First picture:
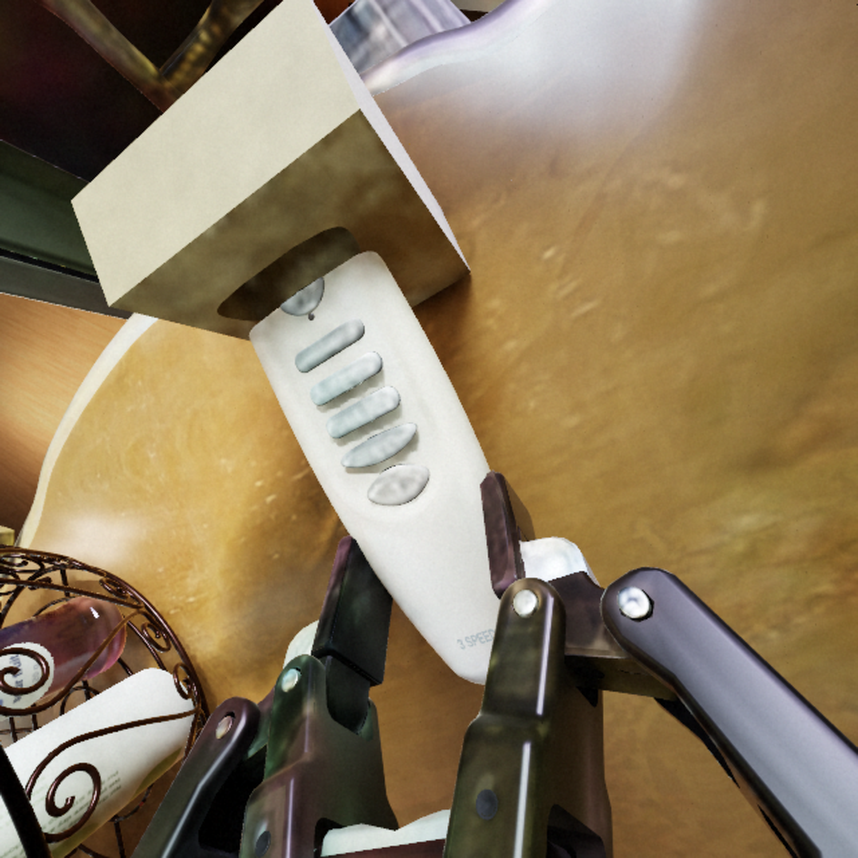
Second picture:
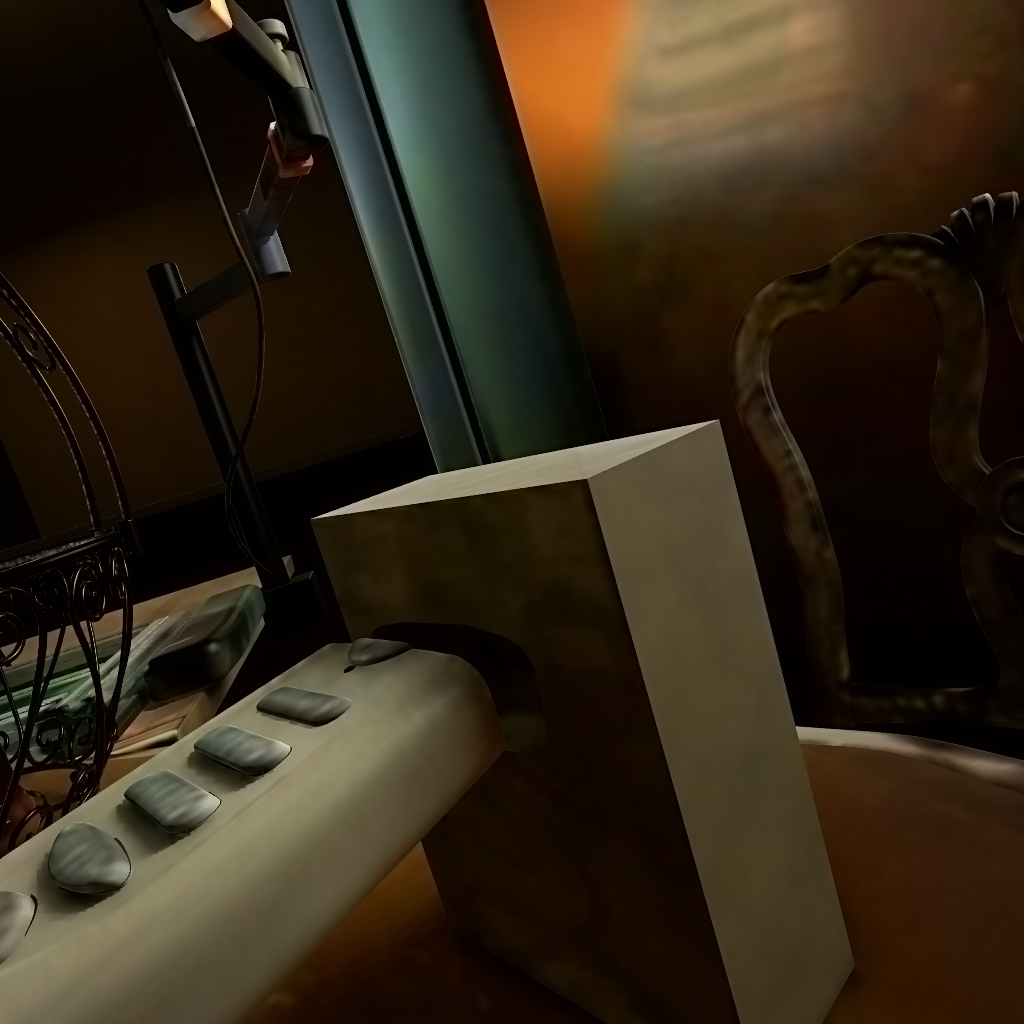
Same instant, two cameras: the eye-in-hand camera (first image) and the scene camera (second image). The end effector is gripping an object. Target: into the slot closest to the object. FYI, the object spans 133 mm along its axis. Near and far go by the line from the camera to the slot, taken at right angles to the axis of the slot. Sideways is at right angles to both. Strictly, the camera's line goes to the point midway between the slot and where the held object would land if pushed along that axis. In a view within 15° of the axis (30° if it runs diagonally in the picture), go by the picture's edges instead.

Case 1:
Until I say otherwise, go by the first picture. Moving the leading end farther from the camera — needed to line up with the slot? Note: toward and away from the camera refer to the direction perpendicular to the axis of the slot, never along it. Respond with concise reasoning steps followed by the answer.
The first picture: leading end at (315,295), slot at (291,280)
The second picture: leading end at (413,689), slot at (451,683)
Let g be the gap along the axis, d the offset away from the first picture's camera, and s the offset to the right in the first picture
s ≈ 5.1 mm
In the first picture it looks 6.2 mm out along the axis: 0.86 g + 0.51 d - 0.01 s = 6.2
In the second picture it looks -2.5 mm across the axis (down is positive): 0.66 d + 0.75 s = -2.5
Solving: g = 13.0 mm, d = -9.6 mm
So: yes
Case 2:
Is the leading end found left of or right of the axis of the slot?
right
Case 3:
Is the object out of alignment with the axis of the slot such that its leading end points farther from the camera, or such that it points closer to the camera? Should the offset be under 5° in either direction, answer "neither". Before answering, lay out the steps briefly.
If it were straight, the object would be seen about 62° from end-on
It's seen about 69° from end-on
Its tail end leans 69 - 62 = 7° farther from the camera, so its leading end points closer to the camera
So: closer
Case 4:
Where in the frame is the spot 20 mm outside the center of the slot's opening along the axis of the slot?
(314,333)
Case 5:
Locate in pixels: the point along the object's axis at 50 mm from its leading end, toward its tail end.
(391,439)
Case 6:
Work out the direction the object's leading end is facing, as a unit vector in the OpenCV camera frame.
[-0.46, -0.89, -0.02]
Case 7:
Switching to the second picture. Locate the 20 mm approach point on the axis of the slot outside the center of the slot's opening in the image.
(365,736)
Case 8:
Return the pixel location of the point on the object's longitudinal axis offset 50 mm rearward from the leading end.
(135,919)
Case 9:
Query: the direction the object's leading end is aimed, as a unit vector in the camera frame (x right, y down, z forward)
[0.64, -0.45, 0.63]
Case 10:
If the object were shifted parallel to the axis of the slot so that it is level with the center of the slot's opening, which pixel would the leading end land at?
(468,656)
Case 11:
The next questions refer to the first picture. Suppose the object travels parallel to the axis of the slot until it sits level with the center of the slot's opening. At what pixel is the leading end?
(300,259)
